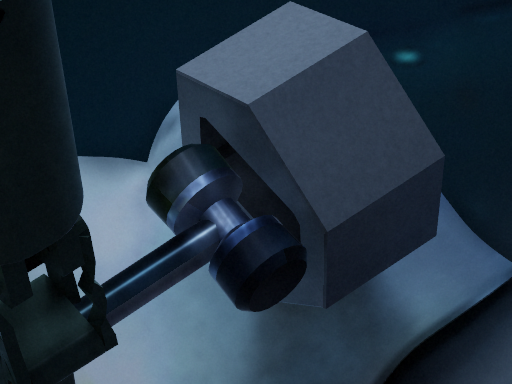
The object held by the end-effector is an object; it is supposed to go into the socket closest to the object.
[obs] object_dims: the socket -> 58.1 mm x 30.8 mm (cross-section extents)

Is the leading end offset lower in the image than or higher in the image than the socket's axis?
lower

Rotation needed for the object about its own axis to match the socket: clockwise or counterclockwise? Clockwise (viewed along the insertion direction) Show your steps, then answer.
Across its leading end, its midline runs from x=214, y=150 to x=310, y=257
Matched to the socket, that would run from x=214, y=152 to x=310, y=255
So it's rolled about 3° clockwise
Final answer: counterclockwise

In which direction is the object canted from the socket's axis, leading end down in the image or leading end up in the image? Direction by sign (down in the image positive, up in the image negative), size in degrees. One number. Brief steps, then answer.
Leading end at x=261, y=203
50 mm back along its center line: x=140, y=283
If it were straight, that would be at x=139, y=280
The difference has a component of 2.5 px down in the image
At about 3.07 px/mm, that's 2.5 / 3.07 = 0.8 mm
Its back end leans asin(0.8 / 50) = 1° that way, so its leading end points up in the image
Final answer: -1

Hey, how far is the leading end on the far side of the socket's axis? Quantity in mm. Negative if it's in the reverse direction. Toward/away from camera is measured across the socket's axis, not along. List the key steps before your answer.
Leading end at x=261, y=203, socket at x=249, y=190
Gap along the axis ≈ 7.0 mm
Pushed straight in, it lands at x=278, y=192
Its miss has a component of 22.9 px towards the camera
Scale that way ≈ 0.97 px/mm
Offset = 22.9 / 0.97 = 23.6 mm
Final answer: -23.6

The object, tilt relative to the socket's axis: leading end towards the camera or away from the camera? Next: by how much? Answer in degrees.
towards, 1 degree

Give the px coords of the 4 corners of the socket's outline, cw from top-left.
x=198, y=110, x=300, y=220, x=300, y=269, x=202, y=161

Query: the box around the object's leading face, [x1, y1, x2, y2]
[214, 144, 310, 262]

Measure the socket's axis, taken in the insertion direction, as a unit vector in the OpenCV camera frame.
[0.80, -0.50, 0.33]

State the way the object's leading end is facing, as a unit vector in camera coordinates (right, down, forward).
[0.79, -0.52, 0.32]
